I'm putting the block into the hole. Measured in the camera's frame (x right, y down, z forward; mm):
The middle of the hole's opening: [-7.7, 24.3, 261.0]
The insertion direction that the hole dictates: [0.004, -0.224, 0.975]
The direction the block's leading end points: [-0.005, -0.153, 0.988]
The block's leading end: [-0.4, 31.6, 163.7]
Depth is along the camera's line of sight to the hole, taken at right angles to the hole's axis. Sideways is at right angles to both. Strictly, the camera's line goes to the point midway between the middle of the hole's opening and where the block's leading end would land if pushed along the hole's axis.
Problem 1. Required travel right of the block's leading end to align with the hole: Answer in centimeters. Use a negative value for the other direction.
-0.67
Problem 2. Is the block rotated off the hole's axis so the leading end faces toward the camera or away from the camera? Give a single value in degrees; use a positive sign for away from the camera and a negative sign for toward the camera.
4
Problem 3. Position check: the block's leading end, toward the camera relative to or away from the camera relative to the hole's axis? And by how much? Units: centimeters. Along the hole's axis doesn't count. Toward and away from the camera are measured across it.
toward, 1.51 cm
